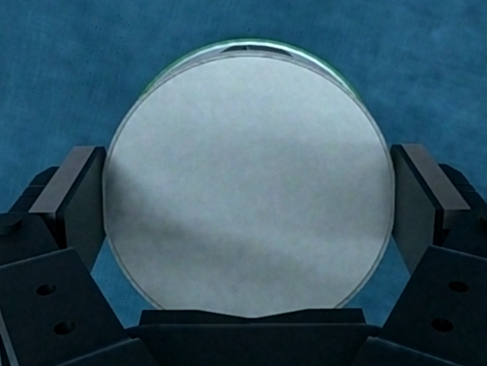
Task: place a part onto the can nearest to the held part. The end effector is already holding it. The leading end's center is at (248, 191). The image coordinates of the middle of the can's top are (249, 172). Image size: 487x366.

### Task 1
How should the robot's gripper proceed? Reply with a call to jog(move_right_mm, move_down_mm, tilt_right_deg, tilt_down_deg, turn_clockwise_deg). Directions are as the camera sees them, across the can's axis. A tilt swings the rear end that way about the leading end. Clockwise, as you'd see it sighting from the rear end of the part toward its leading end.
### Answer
jog(0.2, -3.7, -1, -4, 0)
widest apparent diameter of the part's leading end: 284 px
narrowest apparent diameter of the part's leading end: 274 px
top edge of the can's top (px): (249, 37)
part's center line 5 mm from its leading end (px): (248, 198)
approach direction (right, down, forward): [0.02, -0.06, 1.00]
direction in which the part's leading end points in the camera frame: [0.00, -0.12, 0.99]
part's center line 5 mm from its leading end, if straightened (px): (248, 196)
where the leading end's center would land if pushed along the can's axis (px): (248, 186)
